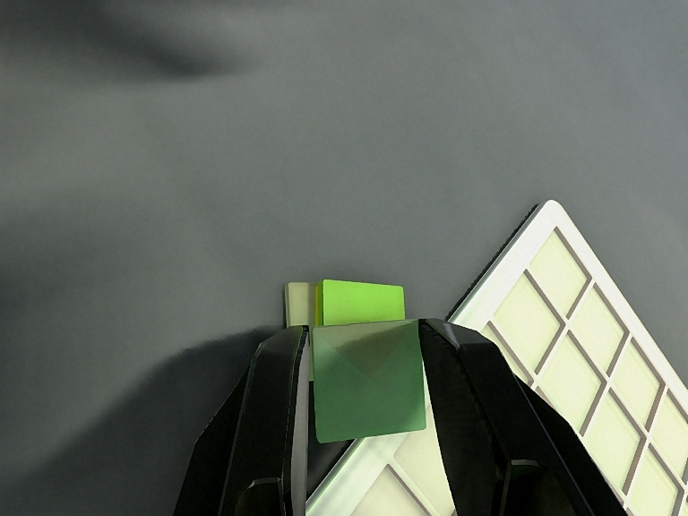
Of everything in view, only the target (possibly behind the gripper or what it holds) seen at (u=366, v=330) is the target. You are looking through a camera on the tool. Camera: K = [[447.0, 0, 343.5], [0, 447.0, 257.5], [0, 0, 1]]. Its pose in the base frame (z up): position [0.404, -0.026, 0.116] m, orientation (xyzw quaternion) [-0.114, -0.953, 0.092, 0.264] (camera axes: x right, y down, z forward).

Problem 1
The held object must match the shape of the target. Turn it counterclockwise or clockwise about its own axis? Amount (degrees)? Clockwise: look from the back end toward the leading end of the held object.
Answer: clockwise, 6°
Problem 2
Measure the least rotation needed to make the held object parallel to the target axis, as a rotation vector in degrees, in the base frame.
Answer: [7, -20, 0]
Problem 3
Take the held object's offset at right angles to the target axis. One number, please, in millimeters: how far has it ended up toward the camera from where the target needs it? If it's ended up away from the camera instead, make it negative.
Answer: +7.0 mm
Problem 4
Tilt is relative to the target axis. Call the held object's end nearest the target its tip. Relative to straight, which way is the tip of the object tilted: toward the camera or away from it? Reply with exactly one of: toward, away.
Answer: away
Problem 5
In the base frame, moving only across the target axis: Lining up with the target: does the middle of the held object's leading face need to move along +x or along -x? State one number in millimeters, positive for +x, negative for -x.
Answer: -9.1
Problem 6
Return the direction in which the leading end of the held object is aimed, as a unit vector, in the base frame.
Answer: [-0.34, -0.12, -0.93]
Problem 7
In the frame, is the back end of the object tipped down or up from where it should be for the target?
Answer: down
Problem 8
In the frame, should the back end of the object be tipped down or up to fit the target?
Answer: up
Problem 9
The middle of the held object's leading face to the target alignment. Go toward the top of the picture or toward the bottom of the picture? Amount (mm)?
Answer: up, 11.7 mm
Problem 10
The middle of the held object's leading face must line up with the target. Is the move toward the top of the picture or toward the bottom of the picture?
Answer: up
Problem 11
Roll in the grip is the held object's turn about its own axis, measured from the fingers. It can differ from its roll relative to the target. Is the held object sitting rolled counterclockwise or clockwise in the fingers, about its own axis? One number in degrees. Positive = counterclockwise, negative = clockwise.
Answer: 3
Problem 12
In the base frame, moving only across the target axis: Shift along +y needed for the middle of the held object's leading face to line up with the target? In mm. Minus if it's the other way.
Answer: -10.2
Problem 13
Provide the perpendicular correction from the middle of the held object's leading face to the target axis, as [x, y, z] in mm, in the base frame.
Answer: [-9.1, -10.2, 0.0]
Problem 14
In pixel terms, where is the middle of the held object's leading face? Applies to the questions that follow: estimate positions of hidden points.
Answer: [367, 376]
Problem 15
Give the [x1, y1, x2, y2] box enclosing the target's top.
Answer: [322, 278, 409, 382]
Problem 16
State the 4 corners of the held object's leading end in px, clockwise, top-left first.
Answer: [310, 326], [415, 318], [422, 425], [316, 439]
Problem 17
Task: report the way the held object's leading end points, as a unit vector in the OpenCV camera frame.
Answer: [-0.20, 0.05, 0.98]
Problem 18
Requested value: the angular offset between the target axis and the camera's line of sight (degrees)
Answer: 32°
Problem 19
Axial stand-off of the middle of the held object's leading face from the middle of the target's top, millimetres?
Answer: 8.8 mm
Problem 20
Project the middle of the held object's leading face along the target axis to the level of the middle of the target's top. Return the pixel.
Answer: [349, 377]
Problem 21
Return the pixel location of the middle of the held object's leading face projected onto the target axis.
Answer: [384, 326]
